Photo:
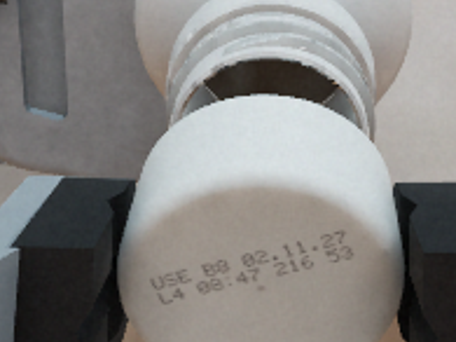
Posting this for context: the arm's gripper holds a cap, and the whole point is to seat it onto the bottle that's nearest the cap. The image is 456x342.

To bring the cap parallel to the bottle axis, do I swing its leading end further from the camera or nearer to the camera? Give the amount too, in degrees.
further, 5°

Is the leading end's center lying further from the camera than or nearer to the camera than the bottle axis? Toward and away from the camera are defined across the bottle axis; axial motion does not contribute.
further

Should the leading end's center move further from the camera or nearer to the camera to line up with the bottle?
nearer
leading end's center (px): (265, 199)
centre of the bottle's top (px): (268, 143)
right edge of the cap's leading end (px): (390, 203)
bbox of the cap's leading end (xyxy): [139, 93, 390, 293]
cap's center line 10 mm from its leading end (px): (261, 268)
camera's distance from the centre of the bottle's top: 9.9 cm
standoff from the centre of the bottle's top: 6 mm
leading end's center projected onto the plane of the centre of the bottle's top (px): (267, 165)
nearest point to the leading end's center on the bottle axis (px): (267, 175)
